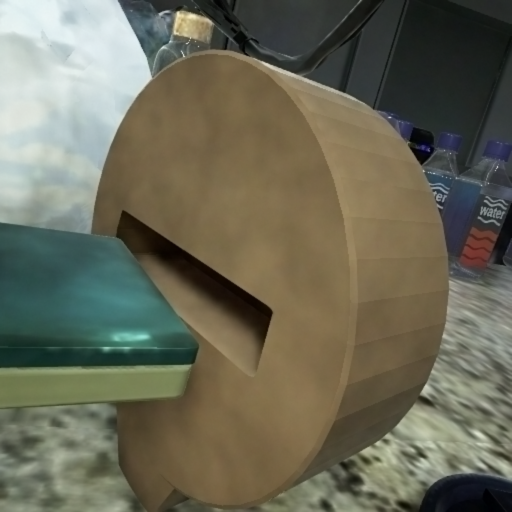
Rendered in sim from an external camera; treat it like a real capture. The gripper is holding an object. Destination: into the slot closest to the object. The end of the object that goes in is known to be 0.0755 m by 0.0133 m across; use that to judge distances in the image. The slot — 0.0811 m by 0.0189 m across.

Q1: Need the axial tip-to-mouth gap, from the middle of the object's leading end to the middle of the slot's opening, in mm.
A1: 9.8 mm
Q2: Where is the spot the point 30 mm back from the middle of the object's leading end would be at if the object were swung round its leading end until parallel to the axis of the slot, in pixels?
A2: [29, 309]
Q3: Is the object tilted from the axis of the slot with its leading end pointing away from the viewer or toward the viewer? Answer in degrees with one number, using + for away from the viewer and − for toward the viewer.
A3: -8.8
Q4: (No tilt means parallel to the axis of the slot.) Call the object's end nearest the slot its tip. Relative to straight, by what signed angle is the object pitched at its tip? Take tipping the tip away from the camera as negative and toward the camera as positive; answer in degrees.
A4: +8.8°
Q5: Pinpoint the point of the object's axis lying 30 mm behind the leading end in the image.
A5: [26, 292]
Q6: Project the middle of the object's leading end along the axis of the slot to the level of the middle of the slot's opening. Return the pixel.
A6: [177, 296]
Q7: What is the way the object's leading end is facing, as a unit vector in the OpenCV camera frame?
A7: [0.83, 0.11, 0.54]
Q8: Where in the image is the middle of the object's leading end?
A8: [146, 299]
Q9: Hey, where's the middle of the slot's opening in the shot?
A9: [174, 277]
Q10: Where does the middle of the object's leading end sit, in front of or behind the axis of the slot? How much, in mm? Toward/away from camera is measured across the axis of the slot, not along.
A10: In front, 0.8 mm
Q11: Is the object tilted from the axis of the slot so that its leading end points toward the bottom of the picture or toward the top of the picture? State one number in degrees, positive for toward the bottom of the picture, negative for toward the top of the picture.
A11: 8.1
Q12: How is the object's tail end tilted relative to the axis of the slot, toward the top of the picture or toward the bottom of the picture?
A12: Up
